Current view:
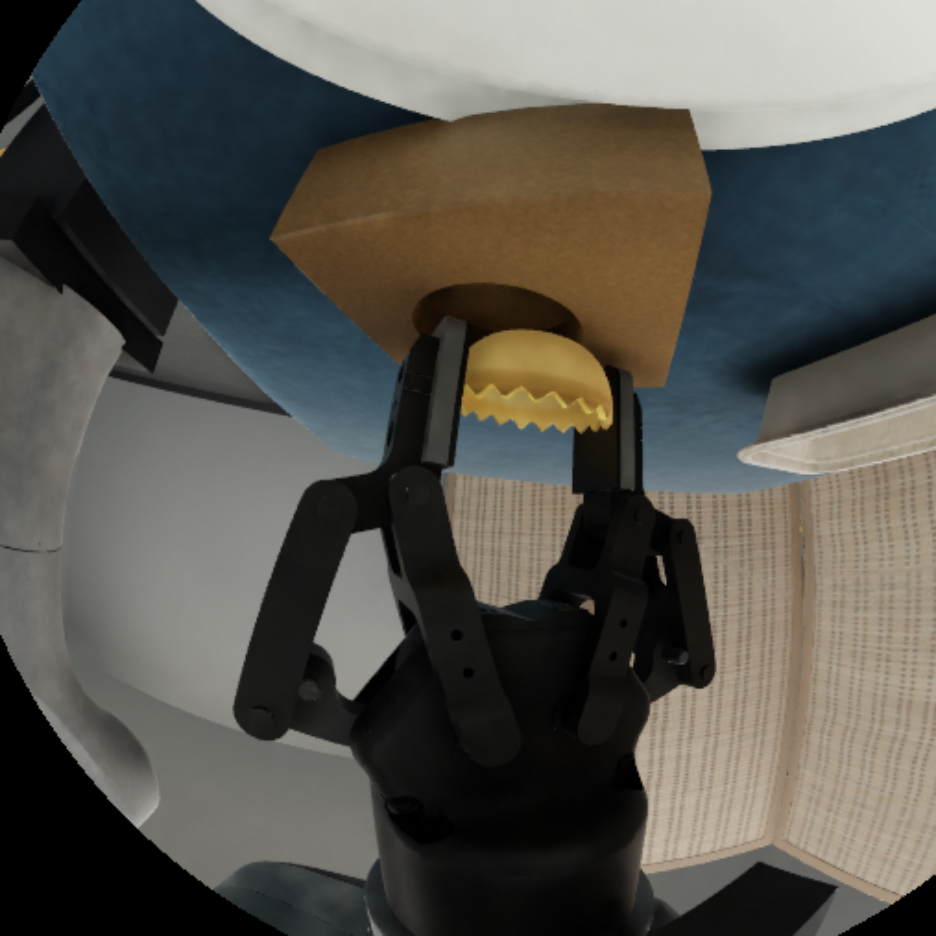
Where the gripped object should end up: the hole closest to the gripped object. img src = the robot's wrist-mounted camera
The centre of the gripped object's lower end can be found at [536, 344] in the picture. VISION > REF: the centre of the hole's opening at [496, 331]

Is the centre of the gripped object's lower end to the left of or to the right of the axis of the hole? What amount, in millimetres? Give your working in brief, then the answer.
Leading end at [536, 344], hole at [496, 331]
Gap along the axis ≈ 2.1 mm
Pushed straight in, it lands at [537, 338]
Its miss has a component of 41.4 px to the right
Scale that way ≈ 3.46 px/mm
Offset = 41.4 / 3.46 = 12.0 mm
So: right, 12.0 mm
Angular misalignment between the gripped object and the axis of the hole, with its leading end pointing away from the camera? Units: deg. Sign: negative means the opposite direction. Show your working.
If it were straight, the gripped object would be seen about 64° from end-on
It's seen about 70° from end-on
Its tail end leans 70 - 64 = 6° further from the camera, so its leading end points nearer to the camera
So: -6
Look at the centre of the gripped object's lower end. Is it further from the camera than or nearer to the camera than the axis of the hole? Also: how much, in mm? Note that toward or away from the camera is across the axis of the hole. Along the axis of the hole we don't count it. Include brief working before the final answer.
Leading end at [536, 344], hole at [496, 331]
Gap along the axis ≈ 2.1 mm
Pushed straight in, it lands at [537, 338]
Its miss has a component of 2.5 px further from the camera
Scale that way ≈ 1.59 px/mm
Offset = 2.5 / 1.59 = 1.6 mm
So: further, 1.6 mm
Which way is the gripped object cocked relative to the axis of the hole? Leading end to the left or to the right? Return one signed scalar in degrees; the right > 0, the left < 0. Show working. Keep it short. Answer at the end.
Leading end at [536, 344]
20 mm back along its center line: [527, 412]
If it were straight, that would be at [531, 411]
The difference has a component of 3.4 px to the left
At about 3.65 px/mm, that's 3.4 / 3.65 = 0.9 mm
Its tail end leans asin(0.9 / 20) = 3° that way, so its leading end points to the right
So: 3
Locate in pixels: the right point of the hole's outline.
[581, 341]
